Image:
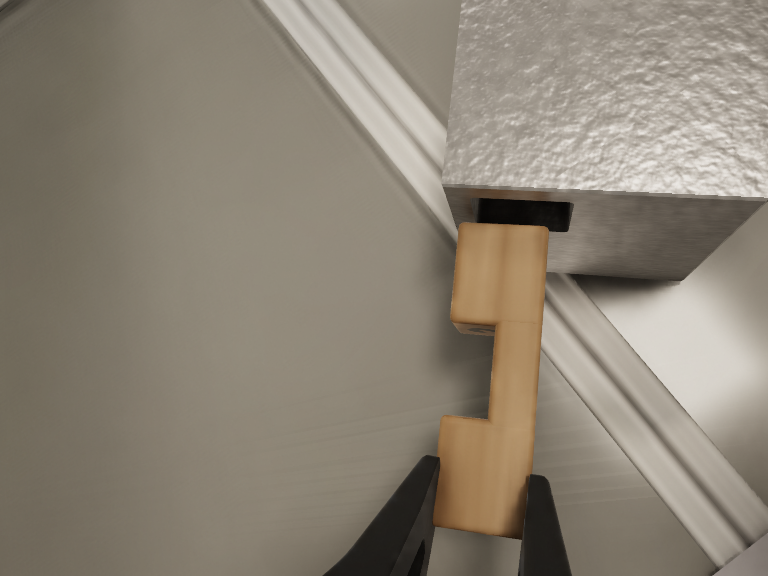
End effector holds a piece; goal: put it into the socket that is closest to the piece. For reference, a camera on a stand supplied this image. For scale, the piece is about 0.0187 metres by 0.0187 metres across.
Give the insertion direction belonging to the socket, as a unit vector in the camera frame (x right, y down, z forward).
[0.12, -0.98, 0.18]

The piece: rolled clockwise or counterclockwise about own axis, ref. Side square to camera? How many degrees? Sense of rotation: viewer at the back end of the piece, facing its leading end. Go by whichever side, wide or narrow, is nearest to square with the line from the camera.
counterclockwise, 3°

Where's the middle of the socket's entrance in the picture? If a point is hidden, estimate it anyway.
(521, 215)

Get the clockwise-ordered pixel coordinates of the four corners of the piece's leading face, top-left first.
(458, 220), (549, 224), (546, 248), (466, 243)

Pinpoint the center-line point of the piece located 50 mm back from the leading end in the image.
(485, 466)

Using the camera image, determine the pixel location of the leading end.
(504, 235)

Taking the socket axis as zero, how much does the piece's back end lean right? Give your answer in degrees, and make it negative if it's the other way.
+1

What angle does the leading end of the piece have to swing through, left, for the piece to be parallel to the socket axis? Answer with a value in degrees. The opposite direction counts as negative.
-1

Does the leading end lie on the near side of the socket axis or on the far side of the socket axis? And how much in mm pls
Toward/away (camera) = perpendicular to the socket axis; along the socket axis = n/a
far side, 3.4 mm

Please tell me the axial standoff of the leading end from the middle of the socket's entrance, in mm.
3.6 mm

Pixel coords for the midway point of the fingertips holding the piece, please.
(483, 484)

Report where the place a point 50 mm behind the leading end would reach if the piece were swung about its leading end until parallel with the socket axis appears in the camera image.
(483, 466)

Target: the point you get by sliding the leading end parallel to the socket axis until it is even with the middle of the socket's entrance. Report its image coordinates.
(506, 219)
